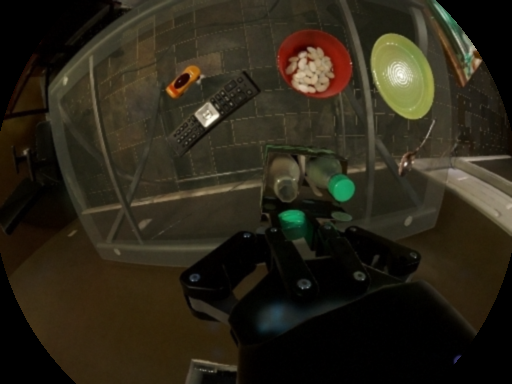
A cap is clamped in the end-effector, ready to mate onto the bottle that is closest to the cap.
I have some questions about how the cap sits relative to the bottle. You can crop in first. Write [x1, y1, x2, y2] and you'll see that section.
[240, 150, 340, 250]
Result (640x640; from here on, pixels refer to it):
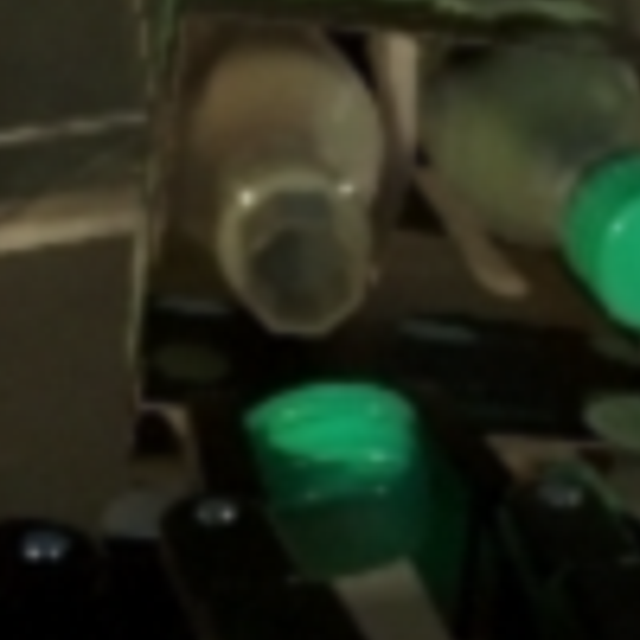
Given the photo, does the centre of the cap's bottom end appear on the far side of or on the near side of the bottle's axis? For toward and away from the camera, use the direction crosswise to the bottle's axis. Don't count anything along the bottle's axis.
far side
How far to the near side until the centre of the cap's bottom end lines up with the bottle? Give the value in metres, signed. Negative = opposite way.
0.011
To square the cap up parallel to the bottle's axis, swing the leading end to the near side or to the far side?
far side
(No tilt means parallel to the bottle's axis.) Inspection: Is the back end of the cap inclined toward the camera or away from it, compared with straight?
The back end is inclined 27° away from the camera.
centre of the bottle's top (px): (303, 277)
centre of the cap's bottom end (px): (324, 433)
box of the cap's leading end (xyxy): [231, 380, 416, 479]
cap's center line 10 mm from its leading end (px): (332, 496)
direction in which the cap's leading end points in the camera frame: [0.00, -0.77, 0.64]
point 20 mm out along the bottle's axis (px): (318, 334)
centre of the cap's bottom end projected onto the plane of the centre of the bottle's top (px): (303, 341)
